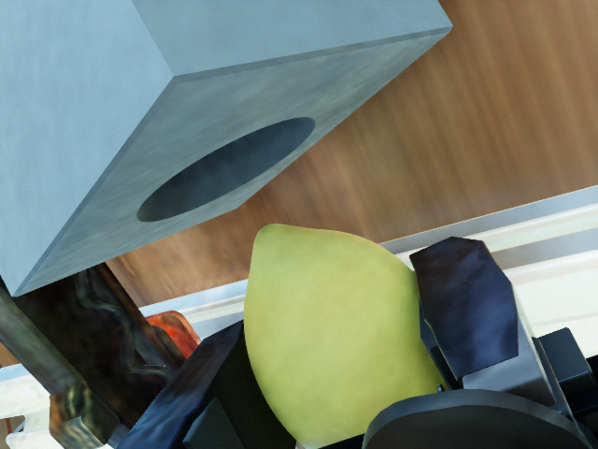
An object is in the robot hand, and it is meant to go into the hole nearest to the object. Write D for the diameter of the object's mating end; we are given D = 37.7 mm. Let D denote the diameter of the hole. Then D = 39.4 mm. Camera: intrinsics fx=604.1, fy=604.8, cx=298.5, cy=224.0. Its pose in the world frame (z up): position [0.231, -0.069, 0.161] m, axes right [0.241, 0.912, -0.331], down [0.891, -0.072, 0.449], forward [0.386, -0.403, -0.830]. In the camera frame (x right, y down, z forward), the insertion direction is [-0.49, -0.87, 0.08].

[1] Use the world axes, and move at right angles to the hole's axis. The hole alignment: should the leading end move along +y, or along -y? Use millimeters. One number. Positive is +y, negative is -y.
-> 1
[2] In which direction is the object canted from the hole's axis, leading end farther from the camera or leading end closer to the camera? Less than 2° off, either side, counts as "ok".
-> closer
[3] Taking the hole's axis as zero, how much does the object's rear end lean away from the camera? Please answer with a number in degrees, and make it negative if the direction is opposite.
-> 9
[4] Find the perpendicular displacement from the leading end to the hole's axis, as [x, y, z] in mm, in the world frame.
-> [-1.8, 1.4, 3.5]
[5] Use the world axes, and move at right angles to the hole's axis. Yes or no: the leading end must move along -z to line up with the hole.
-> no
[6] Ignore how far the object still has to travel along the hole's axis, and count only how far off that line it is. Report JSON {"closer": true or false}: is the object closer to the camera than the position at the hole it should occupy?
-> {"closer": false}
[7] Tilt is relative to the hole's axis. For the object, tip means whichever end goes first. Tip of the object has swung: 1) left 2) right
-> 1
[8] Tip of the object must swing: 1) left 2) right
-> 2
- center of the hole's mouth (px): (228, 171)
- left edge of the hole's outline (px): (139, 221)
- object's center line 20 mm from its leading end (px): (320, 306)
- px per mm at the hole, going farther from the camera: 1.1
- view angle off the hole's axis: 78°
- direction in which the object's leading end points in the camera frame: [-0.59, -0.80, -0.09]
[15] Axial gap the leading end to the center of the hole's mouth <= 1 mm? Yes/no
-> no
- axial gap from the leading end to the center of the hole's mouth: 12 mm
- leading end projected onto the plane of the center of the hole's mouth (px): (232, 174)
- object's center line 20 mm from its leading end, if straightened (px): (311, 314)
